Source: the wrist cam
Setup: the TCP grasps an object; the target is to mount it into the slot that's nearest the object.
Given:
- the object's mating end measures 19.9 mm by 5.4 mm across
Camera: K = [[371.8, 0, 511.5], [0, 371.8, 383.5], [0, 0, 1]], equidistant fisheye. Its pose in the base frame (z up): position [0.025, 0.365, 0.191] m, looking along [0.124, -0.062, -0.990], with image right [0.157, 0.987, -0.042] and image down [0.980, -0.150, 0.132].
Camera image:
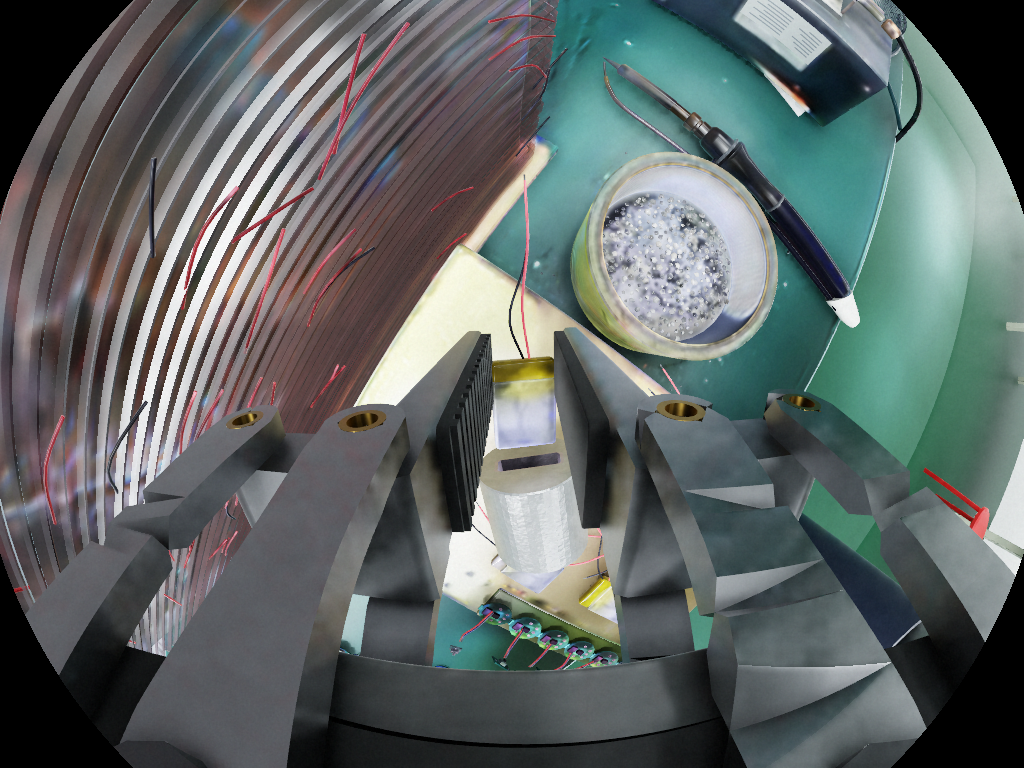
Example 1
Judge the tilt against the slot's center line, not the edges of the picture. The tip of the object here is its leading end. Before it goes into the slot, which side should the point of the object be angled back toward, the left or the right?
It should be angled back toward the right.
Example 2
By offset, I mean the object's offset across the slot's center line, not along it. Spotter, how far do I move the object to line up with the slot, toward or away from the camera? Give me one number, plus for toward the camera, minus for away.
-1.5 mm
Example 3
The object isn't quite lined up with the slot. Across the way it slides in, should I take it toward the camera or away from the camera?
away
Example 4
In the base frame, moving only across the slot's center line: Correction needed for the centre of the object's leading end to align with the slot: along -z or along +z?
-z
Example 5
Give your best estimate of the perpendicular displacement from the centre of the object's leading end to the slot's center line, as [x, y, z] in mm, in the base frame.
[-0.3, 0.1, -1.5]
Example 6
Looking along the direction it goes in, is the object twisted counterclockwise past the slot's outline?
Yes.
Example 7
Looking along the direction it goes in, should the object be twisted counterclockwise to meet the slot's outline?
No.
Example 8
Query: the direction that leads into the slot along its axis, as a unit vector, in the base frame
[0.98, 0.00, -0.21]
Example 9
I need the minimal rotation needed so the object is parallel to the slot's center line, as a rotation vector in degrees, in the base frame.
[2, 0, 7]
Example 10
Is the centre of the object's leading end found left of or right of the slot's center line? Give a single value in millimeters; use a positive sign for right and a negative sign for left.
-0.2
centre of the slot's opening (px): (528, 461)
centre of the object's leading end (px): (525, 443)
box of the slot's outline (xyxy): [497, 452, 561, 471]
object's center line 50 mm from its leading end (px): (520, 290)
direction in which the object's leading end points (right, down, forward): [0.04, 0.94, 0.34]
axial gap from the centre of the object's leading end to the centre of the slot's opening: 8.2 mm
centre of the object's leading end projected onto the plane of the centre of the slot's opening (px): (528, 464)
